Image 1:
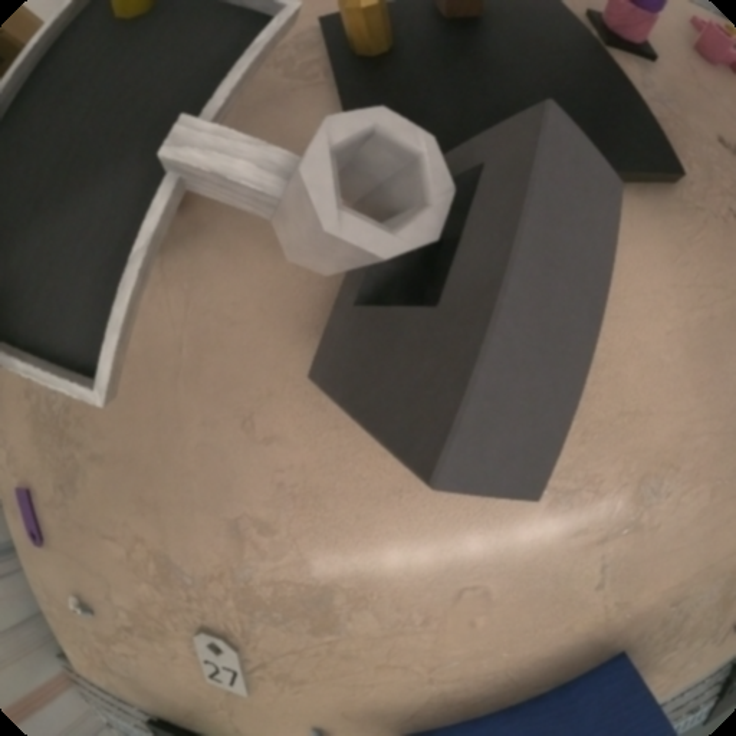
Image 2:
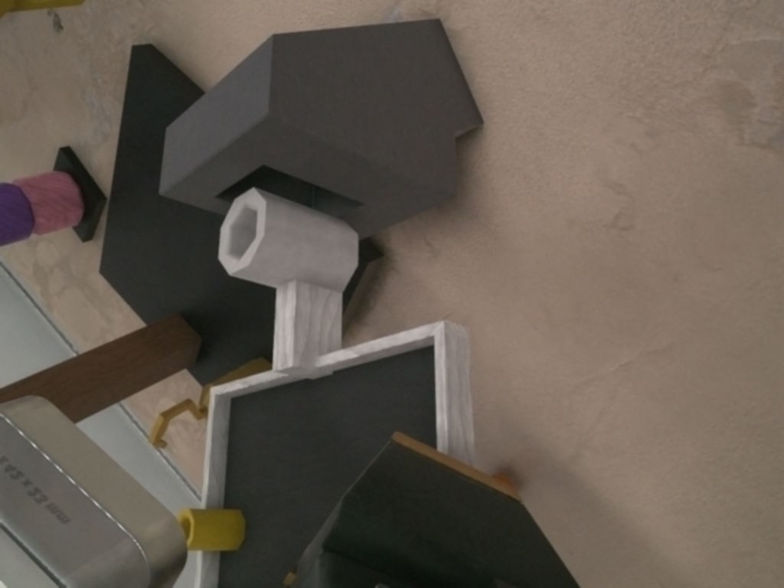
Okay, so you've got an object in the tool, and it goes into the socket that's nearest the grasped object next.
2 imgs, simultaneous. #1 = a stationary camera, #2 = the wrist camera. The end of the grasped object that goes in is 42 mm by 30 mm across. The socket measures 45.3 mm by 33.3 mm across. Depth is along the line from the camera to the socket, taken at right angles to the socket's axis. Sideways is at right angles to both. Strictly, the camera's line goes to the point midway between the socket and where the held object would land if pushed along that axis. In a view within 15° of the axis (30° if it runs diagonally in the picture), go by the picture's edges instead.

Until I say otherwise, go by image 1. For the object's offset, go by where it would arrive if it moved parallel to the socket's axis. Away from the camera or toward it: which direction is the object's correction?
Toward the camera.
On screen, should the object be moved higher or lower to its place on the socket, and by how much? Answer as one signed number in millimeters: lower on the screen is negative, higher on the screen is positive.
-2 mm
